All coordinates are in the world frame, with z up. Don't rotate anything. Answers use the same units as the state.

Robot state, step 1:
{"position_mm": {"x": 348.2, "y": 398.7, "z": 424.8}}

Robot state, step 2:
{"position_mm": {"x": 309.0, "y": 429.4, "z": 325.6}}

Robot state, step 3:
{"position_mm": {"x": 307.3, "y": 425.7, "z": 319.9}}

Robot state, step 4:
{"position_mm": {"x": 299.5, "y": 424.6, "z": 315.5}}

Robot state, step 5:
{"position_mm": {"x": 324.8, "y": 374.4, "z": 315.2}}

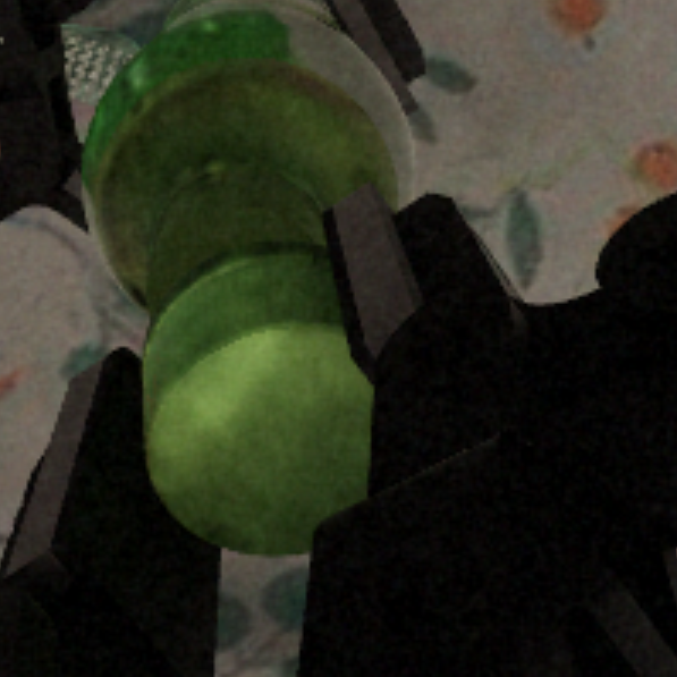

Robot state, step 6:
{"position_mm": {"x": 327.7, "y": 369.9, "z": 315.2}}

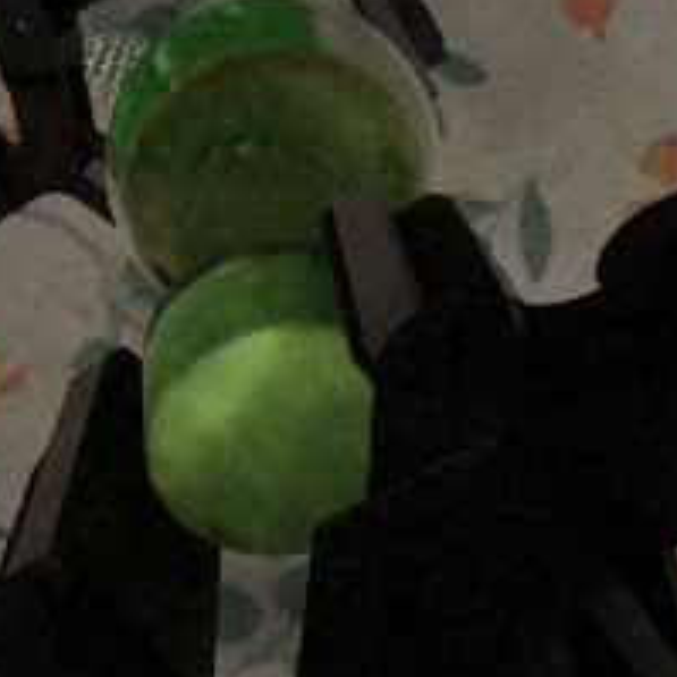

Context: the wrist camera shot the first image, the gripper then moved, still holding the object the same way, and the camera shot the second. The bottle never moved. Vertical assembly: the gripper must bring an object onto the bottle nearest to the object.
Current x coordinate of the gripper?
327.7
